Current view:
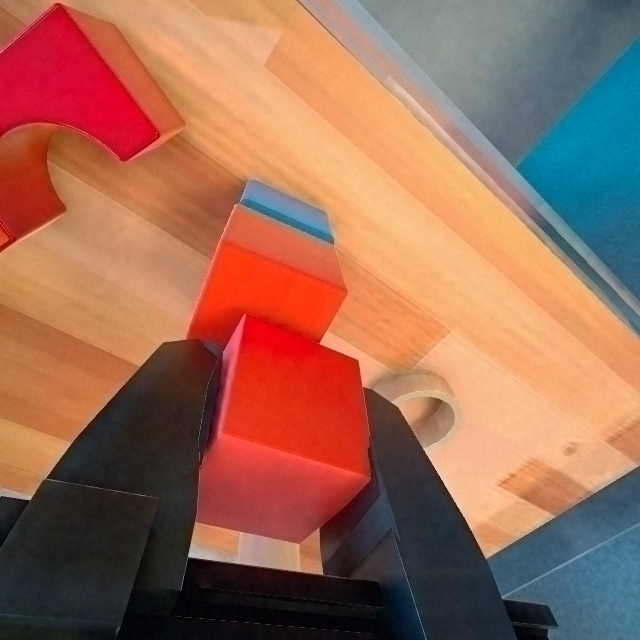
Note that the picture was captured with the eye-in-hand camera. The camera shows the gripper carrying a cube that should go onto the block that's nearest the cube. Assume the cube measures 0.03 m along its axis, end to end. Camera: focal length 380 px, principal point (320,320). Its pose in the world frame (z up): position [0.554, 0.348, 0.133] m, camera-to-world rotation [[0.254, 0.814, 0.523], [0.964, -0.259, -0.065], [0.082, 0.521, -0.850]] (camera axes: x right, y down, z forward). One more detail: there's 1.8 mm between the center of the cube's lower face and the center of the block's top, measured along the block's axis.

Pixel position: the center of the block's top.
(239,371)
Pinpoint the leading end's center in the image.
(276,377)
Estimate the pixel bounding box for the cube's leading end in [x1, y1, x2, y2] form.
[198, 311, 359, 427]
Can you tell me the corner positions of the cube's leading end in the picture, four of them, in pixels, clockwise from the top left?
(245,311), (359,358), (300,427), (198,394)
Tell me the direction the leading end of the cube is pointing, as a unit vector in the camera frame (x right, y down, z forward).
[-0.03, -0.61, 0.79]
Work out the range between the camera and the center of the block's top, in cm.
9.6 cm
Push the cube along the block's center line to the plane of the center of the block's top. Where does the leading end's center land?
(276,372)
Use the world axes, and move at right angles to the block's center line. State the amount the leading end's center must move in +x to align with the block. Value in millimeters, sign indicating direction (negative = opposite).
-3.1
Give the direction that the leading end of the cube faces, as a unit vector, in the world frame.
[-0.09, 0.07, -0.99]
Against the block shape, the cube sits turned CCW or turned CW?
CW
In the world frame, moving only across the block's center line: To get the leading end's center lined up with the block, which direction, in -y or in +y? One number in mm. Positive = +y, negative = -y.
-8.5
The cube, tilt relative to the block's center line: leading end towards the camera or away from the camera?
towards
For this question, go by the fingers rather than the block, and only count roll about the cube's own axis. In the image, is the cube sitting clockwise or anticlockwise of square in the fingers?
clockwise
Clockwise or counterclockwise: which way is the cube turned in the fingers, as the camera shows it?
clockwise
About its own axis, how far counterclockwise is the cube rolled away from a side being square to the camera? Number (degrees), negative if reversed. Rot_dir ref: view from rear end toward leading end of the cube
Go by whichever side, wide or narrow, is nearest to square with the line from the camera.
-23
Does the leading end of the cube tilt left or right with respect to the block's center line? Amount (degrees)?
right, 2°
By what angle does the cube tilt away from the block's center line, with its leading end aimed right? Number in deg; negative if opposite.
2
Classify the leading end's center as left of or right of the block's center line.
right
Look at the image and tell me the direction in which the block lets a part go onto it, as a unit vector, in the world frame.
[0.00, 0.00, -1.00]
